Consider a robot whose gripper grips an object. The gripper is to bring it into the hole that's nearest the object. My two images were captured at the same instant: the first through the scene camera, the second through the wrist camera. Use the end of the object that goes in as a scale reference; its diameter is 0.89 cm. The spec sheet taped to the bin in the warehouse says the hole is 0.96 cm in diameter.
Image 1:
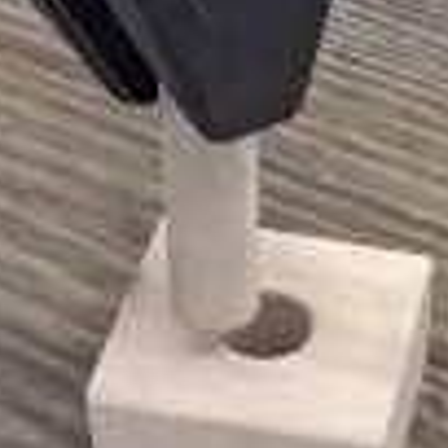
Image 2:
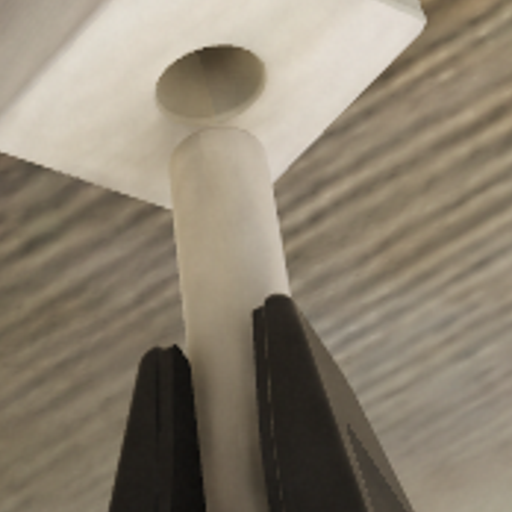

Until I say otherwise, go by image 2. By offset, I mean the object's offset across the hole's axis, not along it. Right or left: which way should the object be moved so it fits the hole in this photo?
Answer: right

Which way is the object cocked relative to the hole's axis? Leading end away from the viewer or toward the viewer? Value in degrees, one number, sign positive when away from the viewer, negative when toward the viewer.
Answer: 5

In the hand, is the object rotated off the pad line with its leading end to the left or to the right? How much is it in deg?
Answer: 0°

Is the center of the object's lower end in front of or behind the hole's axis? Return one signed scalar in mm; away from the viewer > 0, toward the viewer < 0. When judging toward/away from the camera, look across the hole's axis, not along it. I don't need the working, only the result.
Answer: 5

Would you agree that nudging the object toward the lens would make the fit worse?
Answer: No
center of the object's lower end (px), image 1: [214, 310]
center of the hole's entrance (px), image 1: [264, 321]
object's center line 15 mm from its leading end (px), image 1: [210, 178]
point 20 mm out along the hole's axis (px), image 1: [259, 162]
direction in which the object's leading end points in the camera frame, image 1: [-0.05, 0.69, 0.72]
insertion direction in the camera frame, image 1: [-0.03, 0.60, 0.80]
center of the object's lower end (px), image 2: [216, 159]
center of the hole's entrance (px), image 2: [211, 88]
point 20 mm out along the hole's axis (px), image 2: [263, 274]
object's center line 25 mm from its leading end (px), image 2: [253, 398]
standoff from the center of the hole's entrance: 3 mm
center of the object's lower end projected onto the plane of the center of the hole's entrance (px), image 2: [208, 129]
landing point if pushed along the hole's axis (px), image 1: [216, 335]
